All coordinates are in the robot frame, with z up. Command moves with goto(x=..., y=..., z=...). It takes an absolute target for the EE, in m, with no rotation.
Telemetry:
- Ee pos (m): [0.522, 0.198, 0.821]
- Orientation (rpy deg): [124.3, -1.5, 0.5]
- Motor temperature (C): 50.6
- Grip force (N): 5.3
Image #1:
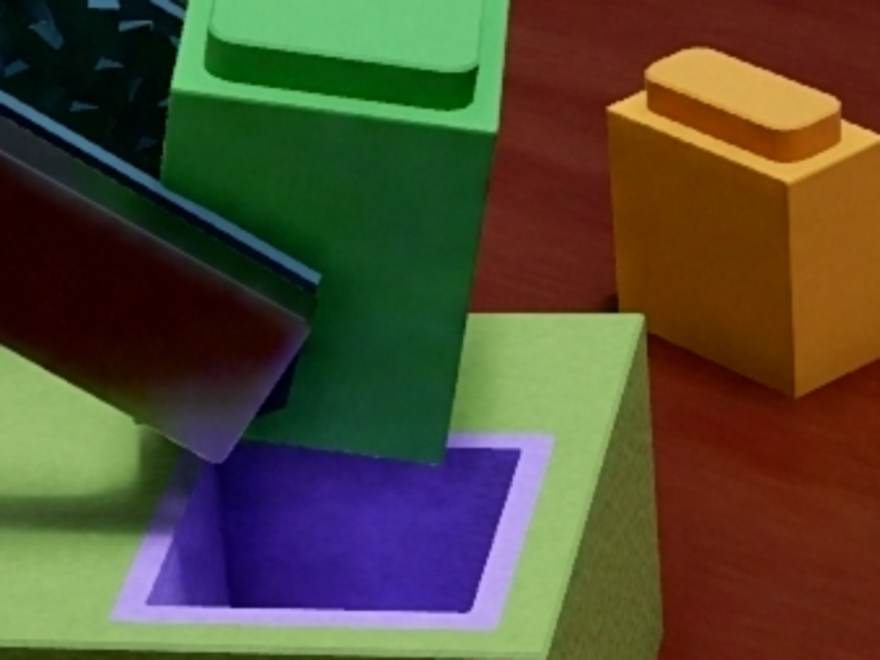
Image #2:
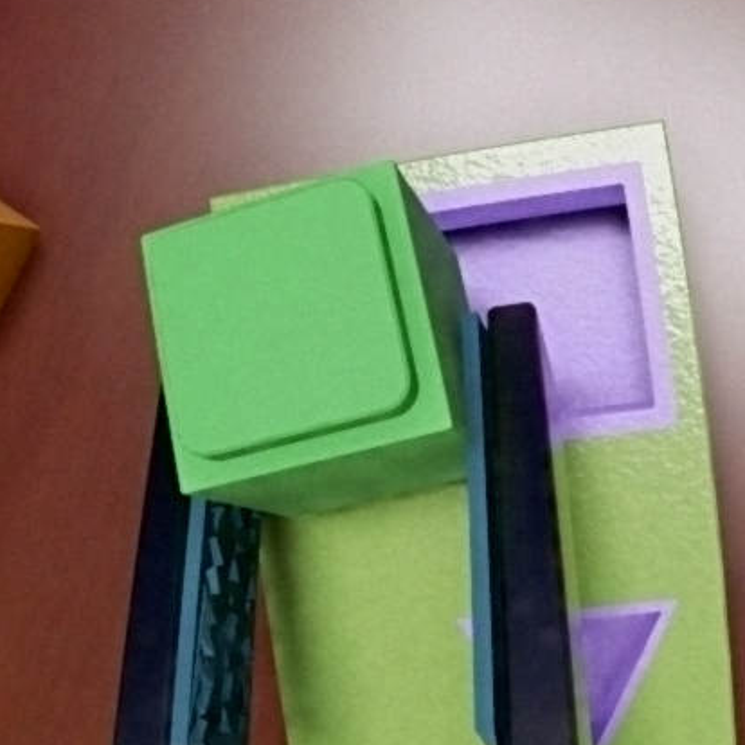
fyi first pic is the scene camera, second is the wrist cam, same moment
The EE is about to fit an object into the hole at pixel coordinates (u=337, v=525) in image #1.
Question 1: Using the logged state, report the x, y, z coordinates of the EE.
[0.522, 0.198, 0.821]
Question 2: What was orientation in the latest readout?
[124.3, -1.5, 0.5]
